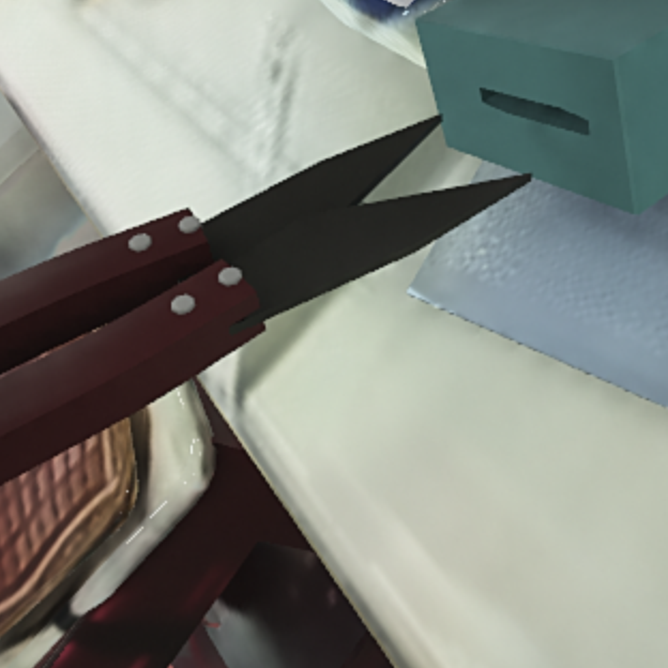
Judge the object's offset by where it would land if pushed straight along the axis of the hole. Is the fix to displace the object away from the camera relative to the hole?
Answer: Yes
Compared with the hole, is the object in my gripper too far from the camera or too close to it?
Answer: It's too close to the camera.
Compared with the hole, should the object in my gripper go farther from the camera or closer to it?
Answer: It should go farther from the camera.
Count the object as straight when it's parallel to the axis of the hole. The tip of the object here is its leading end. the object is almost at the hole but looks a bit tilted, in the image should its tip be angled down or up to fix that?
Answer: its tip should be angled up.
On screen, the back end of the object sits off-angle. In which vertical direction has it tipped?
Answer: Up
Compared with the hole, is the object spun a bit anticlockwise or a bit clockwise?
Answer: clockwise
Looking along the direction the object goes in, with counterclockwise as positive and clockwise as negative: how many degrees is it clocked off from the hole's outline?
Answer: -10°
